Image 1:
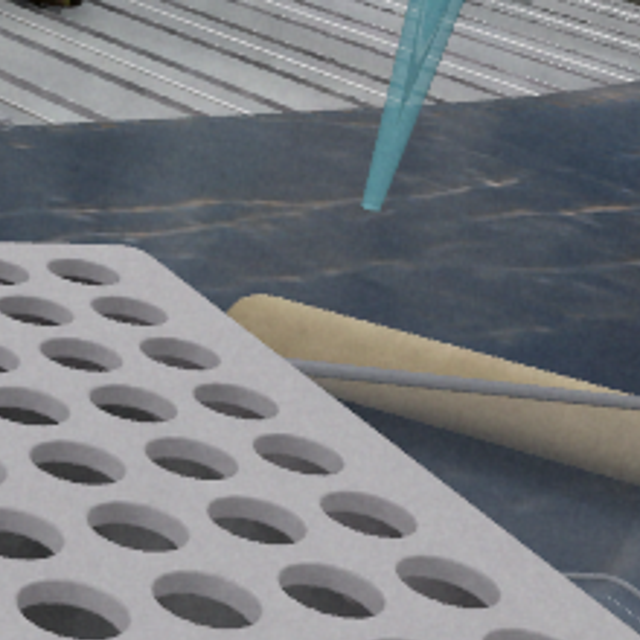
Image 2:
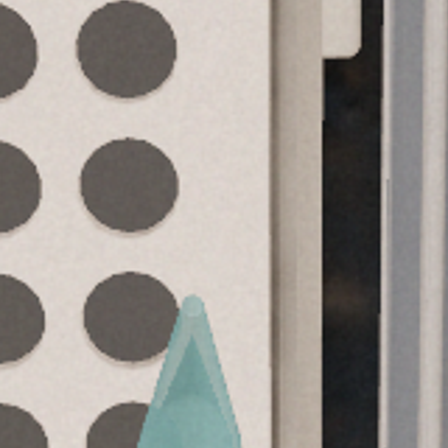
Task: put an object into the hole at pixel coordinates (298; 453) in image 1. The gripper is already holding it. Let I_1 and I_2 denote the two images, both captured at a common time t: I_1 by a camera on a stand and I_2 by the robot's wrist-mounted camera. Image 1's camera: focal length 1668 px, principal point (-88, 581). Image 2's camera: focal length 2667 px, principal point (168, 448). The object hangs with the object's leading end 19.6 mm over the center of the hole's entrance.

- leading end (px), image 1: (370, 207)
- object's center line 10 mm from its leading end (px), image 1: (408, 87)
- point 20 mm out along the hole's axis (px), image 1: (365, 227)
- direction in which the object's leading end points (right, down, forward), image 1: [-0.15, 0.84, 0.52]
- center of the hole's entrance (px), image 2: (131, 320)
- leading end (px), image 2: (192, 305)
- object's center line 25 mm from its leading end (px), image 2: (190, 415)
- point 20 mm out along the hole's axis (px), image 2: (124, 390)
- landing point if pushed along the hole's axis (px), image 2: (192, 244)
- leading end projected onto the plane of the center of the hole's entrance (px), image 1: (308, 420)

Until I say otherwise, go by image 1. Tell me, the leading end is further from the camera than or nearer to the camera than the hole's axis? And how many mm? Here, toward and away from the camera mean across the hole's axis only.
further, 8 mm

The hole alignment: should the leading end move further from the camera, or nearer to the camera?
nearer

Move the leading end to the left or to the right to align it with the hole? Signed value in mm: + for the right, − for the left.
0

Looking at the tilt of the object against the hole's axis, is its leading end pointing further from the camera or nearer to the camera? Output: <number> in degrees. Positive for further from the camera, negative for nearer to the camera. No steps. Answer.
2

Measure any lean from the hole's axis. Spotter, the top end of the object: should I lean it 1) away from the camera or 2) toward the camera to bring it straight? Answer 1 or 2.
1

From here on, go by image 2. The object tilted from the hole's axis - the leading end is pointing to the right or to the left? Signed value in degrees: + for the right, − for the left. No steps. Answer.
0
